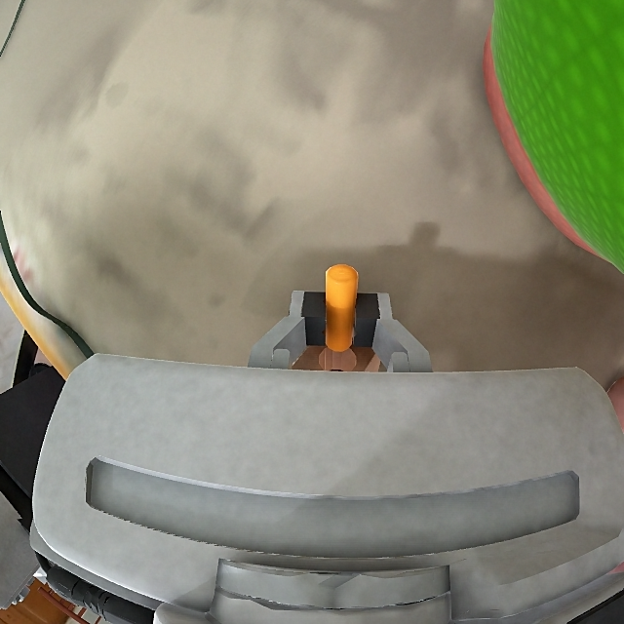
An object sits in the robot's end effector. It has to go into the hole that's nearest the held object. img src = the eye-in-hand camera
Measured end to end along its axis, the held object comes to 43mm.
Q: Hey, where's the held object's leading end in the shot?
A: [338, 342]
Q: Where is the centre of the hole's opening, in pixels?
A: [337, 359]
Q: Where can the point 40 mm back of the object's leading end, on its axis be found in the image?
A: [341, 278]
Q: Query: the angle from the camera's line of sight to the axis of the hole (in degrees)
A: 36°
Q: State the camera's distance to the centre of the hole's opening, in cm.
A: 15.0 cm
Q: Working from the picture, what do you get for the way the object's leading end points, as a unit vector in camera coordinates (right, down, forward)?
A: [0.03, 0.69, 0.72]
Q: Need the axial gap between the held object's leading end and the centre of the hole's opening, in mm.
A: 2 mm
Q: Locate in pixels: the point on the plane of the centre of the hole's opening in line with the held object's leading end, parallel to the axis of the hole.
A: [338, 345]
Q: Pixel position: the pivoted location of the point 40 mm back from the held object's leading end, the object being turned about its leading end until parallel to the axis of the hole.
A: [342, 278]
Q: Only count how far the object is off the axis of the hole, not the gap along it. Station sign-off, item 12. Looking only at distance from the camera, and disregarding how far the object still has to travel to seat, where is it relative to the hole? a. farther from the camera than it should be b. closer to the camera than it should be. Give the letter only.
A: a
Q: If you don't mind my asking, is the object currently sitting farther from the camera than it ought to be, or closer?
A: farther
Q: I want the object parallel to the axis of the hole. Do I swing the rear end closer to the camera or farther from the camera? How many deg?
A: farther, 1°
